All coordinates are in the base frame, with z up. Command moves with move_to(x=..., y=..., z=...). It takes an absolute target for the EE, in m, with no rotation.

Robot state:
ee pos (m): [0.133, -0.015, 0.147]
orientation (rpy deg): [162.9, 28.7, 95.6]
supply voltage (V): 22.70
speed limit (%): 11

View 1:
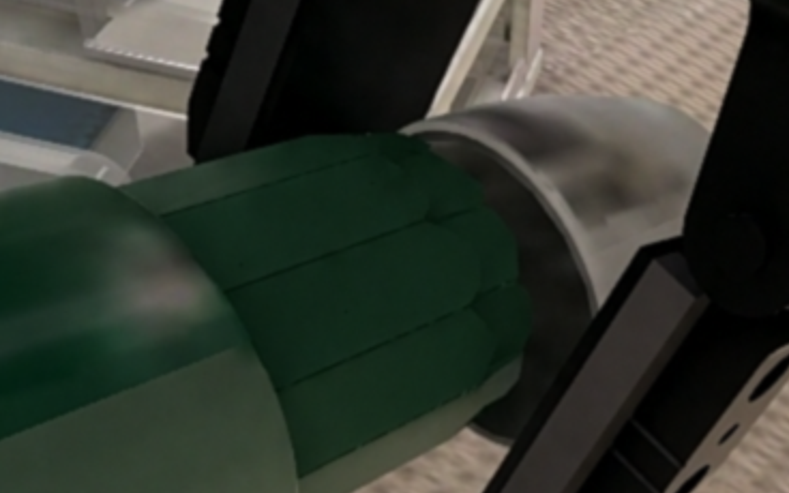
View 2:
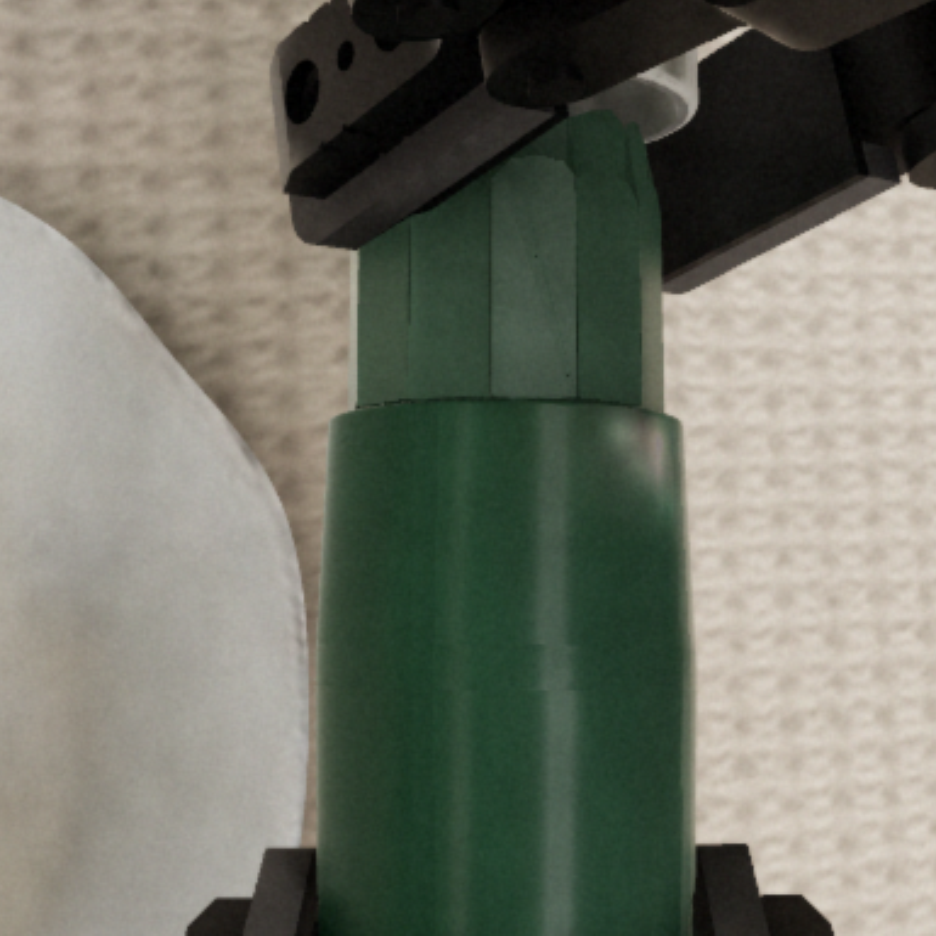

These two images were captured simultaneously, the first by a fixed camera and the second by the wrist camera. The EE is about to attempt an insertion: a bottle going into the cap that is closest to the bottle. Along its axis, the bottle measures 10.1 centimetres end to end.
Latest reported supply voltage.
22.70 V
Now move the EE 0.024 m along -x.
move_to(x=0.109, y=-0.015, z=0.147)
